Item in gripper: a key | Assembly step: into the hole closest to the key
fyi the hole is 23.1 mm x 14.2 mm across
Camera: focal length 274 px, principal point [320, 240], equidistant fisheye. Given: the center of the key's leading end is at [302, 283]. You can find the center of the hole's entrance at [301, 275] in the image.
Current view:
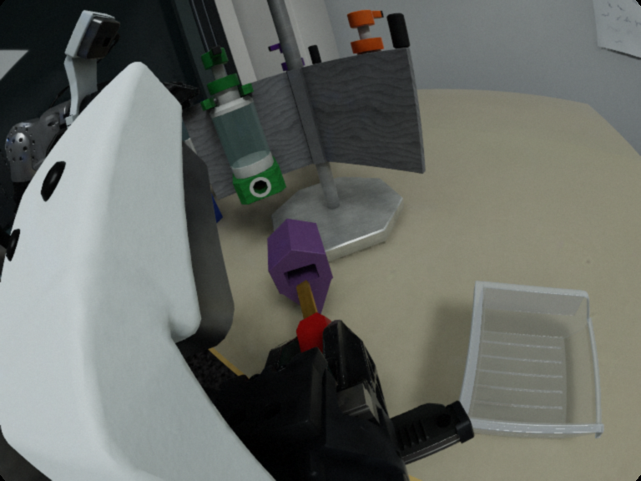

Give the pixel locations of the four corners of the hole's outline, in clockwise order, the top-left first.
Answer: [283, 272], [314, 263], [319, 277], [289, 286]
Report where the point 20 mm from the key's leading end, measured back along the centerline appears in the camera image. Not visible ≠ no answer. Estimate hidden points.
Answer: [308, 307]
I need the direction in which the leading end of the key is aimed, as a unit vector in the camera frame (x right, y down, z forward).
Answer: [-0.24, -0.64, 0.73]
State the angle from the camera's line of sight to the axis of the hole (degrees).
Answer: 42
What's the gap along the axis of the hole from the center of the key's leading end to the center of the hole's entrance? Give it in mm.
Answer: 15.1 mm
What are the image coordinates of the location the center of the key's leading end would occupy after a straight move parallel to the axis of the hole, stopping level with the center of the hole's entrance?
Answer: [299, 268]
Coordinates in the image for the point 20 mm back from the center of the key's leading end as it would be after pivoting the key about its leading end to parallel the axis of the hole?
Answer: [306, 305]
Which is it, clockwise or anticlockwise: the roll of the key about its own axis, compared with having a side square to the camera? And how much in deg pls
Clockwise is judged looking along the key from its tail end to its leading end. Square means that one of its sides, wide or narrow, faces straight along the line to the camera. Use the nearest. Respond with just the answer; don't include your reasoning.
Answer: 25 deg anticlockwise
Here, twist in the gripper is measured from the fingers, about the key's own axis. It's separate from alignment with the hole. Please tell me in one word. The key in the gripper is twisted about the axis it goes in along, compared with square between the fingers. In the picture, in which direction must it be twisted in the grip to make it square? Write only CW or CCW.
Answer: CW
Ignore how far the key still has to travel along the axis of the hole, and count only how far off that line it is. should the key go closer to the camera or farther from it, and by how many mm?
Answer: farther from the camera, 6.7 mm
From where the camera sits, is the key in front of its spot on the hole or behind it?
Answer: in front
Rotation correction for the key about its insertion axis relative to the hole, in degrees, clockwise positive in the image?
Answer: +19
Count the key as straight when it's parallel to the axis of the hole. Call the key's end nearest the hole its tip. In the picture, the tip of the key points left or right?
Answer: left
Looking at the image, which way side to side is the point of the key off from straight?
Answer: Left
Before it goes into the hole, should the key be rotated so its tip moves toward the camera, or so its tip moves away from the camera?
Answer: It should be rotated so its tip moves away from the camera.
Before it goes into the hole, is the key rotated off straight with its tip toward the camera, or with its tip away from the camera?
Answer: It's rotated with its tip toward the camera.
